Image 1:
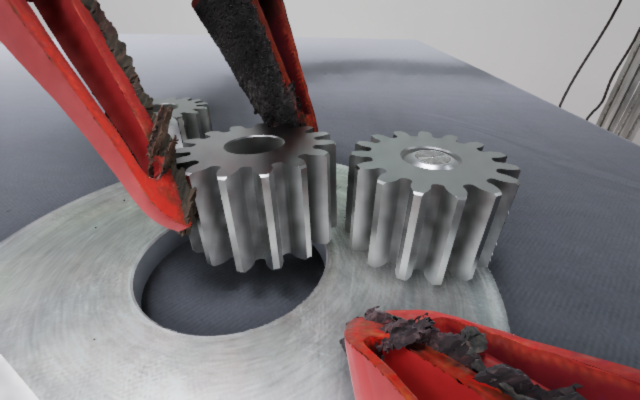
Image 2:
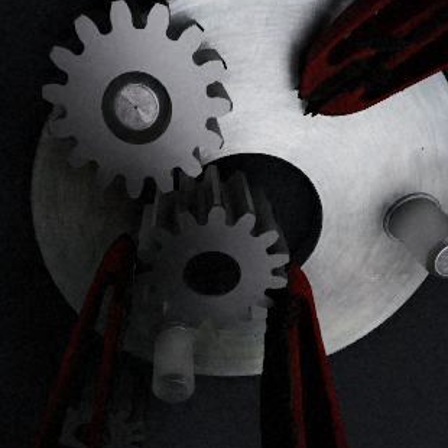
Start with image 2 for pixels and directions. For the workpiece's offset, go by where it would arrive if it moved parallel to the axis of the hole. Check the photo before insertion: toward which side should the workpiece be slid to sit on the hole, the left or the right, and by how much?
The right, 10.8 mm
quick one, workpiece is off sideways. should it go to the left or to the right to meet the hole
to the right
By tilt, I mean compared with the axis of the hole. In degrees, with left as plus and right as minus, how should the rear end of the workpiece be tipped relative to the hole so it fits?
-2°
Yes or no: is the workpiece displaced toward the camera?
Yes
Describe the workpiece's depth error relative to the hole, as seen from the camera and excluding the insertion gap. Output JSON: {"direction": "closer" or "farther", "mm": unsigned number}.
{"direction": "closer", "mm": 5.5}
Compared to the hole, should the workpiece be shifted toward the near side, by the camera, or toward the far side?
Toward the far side, 5.5 mm.
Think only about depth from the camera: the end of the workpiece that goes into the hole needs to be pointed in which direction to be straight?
Away from the camera
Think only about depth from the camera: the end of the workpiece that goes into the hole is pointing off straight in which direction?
Toward the camera
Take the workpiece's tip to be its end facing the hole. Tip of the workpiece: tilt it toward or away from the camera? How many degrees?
Away, 3°
